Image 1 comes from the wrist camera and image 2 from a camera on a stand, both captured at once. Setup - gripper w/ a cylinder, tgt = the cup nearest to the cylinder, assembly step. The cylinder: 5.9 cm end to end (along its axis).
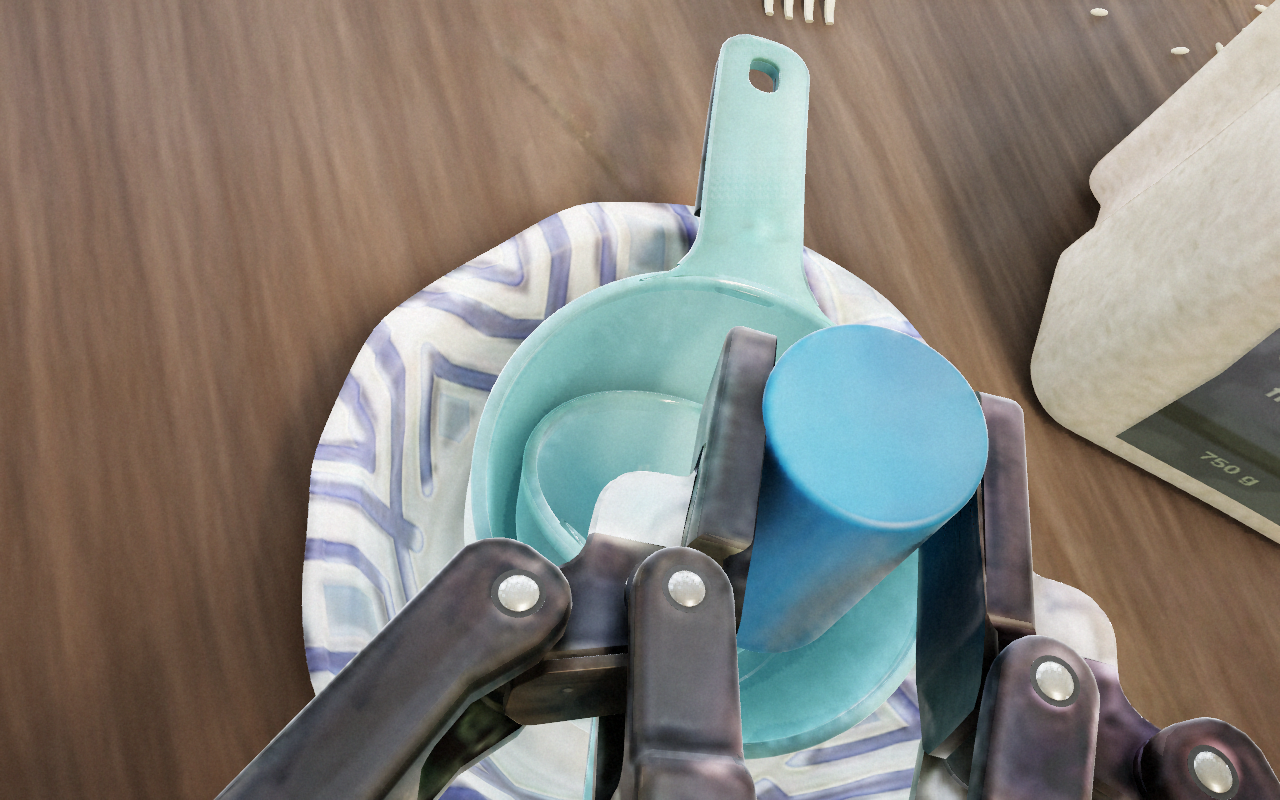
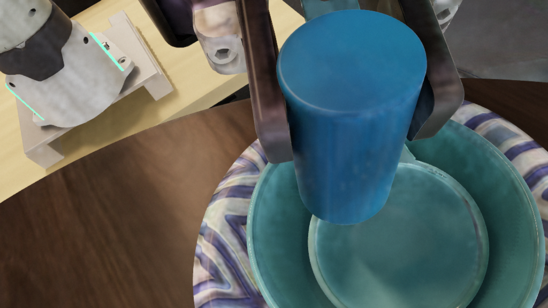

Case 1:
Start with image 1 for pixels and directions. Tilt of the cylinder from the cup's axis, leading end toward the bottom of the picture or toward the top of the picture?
Down

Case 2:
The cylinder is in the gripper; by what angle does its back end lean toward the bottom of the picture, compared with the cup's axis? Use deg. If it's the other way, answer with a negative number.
-4.5

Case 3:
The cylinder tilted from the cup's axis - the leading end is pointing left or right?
Right

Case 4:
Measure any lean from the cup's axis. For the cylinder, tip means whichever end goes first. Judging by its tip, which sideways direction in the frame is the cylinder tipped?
Right

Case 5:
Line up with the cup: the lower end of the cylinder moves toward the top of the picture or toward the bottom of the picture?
Up

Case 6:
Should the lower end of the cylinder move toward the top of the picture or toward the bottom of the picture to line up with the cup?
Up
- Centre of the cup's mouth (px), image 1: (725,493)
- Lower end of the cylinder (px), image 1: (761,569)
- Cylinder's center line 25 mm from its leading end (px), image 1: (803,516)
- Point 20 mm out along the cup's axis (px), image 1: (765,457)
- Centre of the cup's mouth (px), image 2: (377,214)
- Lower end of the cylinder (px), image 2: (342,183)
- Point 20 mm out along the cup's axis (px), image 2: (375,186)
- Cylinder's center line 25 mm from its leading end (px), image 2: (344,145)
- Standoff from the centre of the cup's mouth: 2.3 mm
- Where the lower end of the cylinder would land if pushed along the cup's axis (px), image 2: (343,187)
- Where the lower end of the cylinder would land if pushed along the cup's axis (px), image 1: (756,572)

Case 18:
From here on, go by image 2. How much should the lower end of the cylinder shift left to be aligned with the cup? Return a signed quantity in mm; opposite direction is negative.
-9.6

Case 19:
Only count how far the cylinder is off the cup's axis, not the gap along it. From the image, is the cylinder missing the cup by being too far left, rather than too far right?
Yes
